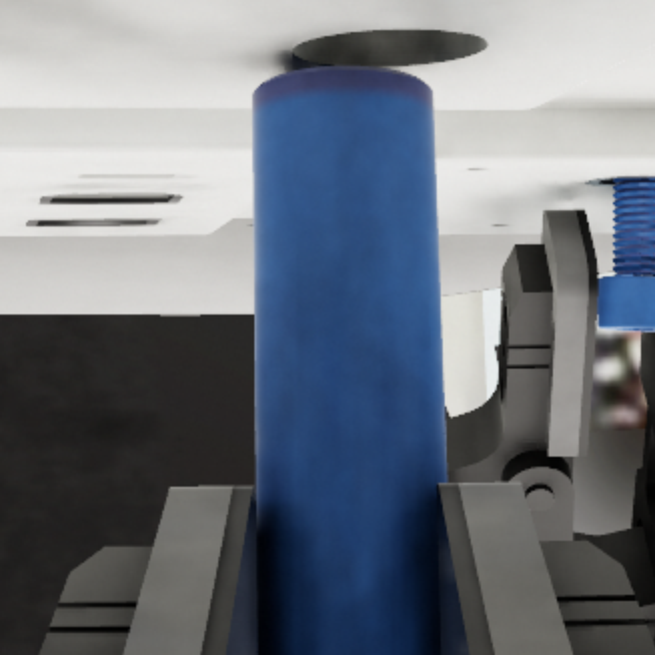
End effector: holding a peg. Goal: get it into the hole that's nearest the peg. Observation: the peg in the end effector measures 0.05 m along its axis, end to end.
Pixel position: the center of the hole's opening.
(390, 49)

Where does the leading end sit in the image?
(342, 90)

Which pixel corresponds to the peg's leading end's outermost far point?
(344, 114)

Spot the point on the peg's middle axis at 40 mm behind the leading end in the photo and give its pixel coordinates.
(350, 555)

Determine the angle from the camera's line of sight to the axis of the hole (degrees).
79°

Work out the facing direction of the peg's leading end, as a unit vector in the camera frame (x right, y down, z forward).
[-0.02, -0.97, 0.26]

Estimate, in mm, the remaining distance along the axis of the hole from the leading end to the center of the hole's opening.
2.9 mm

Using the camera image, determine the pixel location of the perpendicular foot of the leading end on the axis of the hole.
(391, 82)

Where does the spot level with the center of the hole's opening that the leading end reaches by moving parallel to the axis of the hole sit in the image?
(341, 58)

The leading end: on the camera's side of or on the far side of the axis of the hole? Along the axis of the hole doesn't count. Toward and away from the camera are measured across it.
far side

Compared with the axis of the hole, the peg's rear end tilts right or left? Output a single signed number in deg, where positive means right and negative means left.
-1

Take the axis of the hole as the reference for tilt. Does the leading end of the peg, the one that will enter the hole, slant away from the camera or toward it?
away
